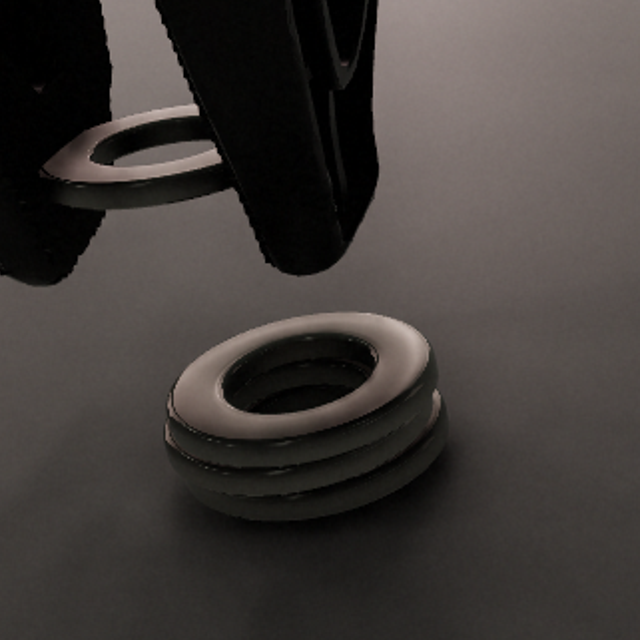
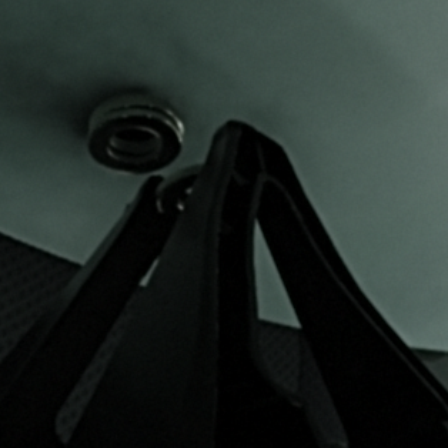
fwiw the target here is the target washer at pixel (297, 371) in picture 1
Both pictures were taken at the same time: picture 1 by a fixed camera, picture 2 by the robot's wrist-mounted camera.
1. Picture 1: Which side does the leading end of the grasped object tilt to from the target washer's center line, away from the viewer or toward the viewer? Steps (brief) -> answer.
If it were straight, the grasped object would be seen about 71° from end-on
It's seen about 74° from end-on
Its rear end leans 74 - 71 = 3° away from the viewer, so its leading end points toward the viewer
So: Toward

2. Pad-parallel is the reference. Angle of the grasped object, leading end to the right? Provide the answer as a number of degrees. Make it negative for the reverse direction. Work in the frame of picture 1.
0

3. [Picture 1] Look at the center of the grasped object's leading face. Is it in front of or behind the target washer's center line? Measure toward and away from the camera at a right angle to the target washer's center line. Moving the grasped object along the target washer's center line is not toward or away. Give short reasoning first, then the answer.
Picture 1: leading end at (168, 164), target washer at (297, 371)
Picture 2: leading end at (206, 191), target washer at (134, 147)
Let g be the gap along the axis, d the offset away from picture 1's camera, and s the offset to the right in picture 1
s ≈ -5.6 mm
In picture 1 it looks 17.2 mm out along the axis: 0.89 g + 0.45 d + 0.01 s = 17.2
In picture 2 it looks 13.2 mm across the axis (right is positive): 0.96 d - 0.28 s = 13.2
Solving: g = 13.3 mm, d = 12.1 mm
So: Behind
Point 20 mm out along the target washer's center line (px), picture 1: (236, 111)
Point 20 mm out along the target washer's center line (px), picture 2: (137, 228)
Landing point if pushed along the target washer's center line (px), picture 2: (199, 139)
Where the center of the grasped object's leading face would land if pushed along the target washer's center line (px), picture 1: (207, 321)

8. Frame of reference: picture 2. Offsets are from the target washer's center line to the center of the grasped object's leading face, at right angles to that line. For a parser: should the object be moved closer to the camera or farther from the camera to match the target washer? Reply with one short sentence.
It should be moved farther from the camera.

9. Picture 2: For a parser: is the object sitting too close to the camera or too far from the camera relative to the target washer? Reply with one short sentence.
It is too close to the camera.

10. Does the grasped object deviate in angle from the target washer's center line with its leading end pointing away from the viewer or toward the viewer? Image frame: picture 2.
Toward
